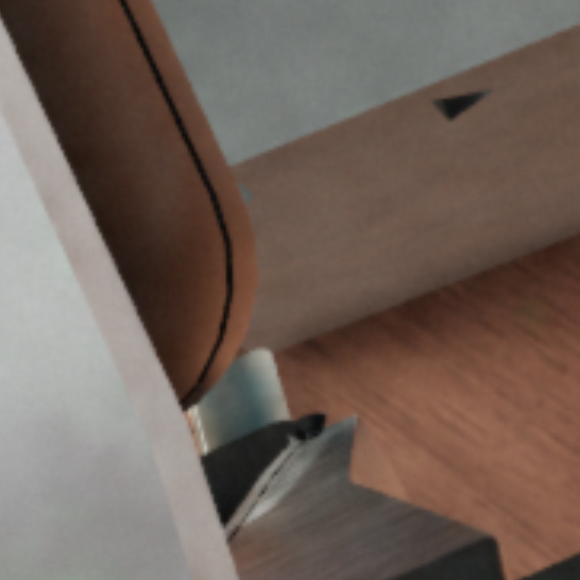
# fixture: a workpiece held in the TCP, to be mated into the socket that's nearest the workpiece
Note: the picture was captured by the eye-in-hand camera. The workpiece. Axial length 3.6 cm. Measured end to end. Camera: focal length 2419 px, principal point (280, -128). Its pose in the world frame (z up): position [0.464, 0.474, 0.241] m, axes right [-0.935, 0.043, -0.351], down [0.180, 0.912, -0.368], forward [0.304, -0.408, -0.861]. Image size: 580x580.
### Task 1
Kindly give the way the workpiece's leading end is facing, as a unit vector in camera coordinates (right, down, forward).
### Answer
[-0.25, -0.72, 0.65]

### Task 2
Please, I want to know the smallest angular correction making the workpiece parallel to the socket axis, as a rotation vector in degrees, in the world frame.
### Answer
[-12, -3, -4]

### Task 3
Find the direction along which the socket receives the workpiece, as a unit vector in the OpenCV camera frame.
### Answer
[-0.27, -0.84, 0.47]

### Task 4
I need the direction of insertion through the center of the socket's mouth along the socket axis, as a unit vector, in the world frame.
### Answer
[0.24, -0.97, 0.00]

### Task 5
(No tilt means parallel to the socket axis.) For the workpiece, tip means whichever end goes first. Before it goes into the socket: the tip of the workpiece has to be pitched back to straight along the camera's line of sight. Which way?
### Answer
Toward the lens

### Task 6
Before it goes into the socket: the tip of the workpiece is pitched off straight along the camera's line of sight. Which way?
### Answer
Away from the lens

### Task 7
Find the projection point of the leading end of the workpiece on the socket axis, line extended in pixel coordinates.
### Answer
(232, 375)

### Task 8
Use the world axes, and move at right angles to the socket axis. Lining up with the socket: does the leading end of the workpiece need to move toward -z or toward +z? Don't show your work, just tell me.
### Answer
-z

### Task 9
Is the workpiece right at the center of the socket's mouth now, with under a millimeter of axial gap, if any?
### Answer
No

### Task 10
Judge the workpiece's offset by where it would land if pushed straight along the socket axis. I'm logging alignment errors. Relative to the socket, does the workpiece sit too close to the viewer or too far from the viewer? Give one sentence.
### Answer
It sits too close to the viewer.

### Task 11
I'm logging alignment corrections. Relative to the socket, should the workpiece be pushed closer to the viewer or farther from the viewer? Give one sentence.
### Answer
It should be pushed farther from the viewer.

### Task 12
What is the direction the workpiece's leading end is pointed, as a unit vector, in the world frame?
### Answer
[0.30, -0.93, -0.21]

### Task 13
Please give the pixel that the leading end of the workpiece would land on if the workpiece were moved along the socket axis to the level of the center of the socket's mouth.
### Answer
(181, 205)

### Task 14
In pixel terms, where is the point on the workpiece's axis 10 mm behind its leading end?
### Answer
(255, 472)

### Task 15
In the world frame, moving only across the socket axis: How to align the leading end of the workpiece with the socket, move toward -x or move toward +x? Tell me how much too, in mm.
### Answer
+x, 0.4 mm

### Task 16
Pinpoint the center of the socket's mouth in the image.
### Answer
(188, 213)

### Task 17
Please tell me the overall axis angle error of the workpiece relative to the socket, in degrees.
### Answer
12.6°
